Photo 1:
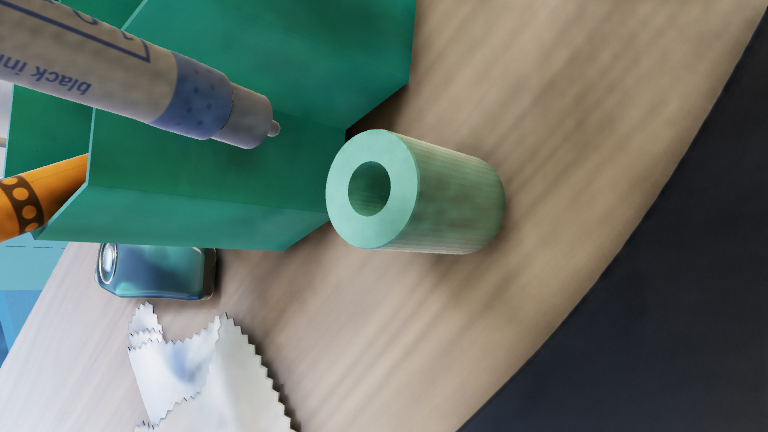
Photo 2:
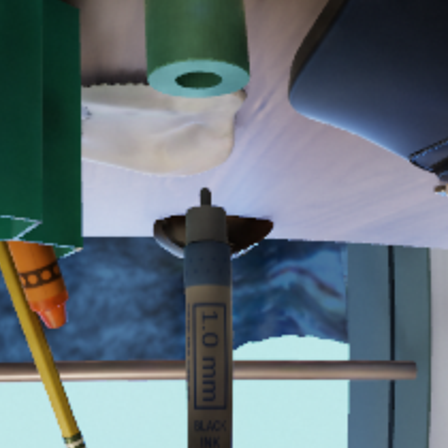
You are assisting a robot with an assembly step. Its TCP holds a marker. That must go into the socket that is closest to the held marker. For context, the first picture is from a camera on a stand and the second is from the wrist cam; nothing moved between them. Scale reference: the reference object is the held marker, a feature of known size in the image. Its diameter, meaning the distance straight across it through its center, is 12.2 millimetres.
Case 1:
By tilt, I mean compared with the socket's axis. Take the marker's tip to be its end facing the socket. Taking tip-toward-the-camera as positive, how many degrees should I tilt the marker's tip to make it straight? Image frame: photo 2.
5 degrees

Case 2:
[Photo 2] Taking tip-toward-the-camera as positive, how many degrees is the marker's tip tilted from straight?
-5 degrees

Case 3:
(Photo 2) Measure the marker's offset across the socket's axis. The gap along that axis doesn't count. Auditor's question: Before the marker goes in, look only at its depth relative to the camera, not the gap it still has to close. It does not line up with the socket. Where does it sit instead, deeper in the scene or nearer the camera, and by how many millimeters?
Nearer the camera, 8.9 mm

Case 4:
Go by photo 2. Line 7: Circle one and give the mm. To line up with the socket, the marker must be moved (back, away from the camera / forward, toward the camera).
Back, away from the camera, 8.9 mm
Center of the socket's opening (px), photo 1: [368, 188]
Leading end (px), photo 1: [277, 130]
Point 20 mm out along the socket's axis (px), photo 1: [309, 178]
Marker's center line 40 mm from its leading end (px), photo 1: [70, 55]
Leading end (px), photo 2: [204, 187]
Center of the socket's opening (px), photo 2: [198, 80]
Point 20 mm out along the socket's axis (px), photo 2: [202, 146]
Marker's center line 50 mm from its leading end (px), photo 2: [209, 378]
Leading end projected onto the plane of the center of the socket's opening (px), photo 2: [199, 68]
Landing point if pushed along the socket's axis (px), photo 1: [387, 157]

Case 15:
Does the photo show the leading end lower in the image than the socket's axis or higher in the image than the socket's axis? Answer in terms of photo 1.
Higher

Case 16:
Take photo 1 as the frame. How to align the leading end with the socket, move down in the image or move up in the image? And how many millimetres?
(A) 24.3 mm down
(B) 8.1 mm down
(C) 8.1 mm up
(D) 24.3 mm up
B

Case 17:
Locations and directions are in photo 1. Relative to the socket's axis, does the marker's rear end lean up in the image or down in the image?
Up

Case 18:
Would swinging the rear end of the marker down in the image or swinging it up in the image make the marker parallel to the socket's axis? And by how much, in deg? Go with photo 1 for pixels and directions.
Down, 4°
